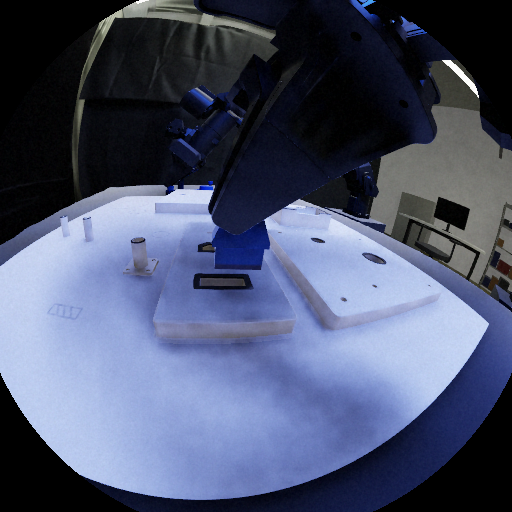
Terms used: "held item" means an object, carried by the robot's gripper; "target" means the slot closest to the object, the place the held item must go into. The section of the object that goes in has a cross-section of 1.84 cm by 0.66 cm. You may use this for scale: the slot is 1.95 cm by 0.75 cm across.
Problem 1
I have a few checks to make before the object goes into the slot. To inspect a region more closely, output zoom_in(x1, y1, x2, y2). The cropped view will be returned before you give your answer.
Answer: zoom_in(180, 210, 300, 330)
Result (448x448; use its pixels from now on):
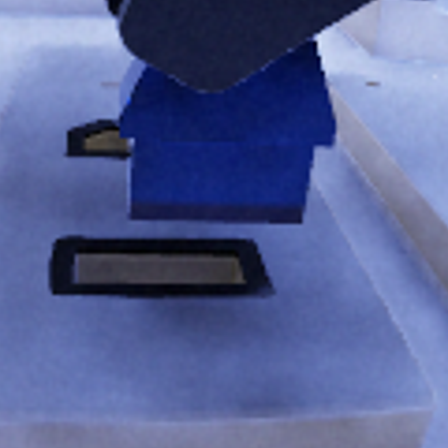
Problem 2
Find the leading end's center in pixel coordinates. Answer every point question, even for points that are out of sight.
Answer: x=213, y=207
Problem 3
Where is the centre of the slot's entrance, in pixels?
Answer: x=158, y=265
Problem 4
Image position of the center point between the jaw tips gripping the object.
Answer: x=161, y=56
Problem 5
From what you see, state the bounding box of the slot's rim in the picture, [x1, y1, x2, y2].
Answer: [71, 247, 248, 284]
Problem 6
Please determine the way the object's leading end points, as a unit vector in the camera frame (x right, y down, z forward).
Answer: [-0.14, 0.91, 0.40]
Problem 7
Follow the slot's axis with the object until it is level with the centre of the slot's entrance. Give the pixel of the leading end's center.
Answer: x=207, y=272
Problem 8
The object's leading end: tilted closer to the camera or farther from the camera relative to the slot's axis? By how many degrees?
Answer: Closer, 1°
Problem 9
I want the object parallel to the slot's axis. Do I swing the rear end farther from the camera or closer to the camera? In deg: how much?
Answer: Closer, 1°
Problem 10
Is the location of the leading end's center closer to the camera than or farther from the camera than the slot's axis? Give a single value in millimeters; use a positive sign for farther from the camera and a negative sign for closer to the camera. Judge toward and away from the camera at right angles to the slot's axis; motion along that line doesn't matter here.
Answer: -0.6
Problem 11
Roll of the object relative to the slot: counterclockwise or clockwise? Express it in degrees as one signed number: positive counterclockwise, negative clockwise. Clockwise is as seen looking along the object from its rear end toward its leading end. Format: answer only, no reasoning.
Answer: 0
